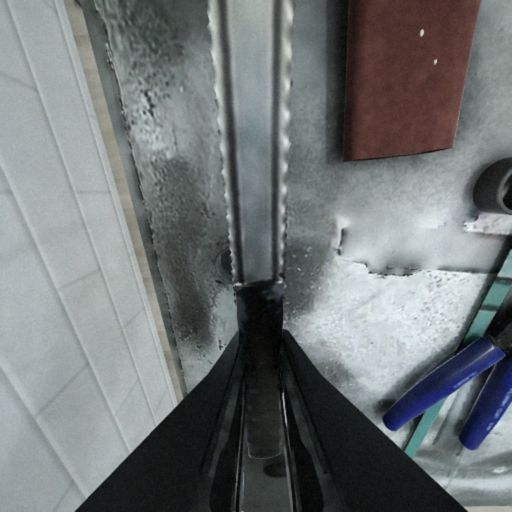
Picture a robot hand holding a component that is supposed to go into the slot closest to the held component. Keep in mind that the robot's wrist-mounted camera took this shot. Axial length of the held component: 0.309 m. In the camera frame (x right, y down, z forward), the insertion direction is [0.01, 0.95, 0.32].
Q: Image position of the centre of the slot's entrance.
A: (281, 465)
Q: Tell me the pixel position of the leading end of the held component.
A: (264, 453)
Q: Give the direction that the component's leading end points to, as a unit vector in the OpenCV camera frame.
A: [0.03, 0.91, 0.41]
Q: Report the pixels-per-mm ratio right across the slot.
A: 1.5
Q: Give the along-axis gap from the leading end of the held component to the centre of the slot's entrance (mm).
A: 19.2
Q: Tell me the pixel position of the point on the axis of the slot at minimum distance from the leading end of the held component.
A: (282, 447)
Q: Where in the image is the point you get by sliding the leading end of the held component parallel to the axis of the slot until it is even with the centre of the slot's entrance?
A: (264, 471)
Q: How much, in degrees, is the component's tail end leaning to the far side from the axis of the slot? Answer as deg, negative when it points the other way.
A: -6
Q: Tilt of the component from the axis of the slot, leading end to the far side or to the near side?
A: Far side
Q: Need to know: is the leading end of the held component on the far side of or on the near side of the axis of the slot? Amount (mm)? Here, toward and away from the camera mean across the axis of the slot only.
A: 4.4 mm to the near side
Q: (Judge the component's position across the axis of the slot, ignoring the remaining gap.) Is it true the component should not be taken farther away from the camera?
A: No
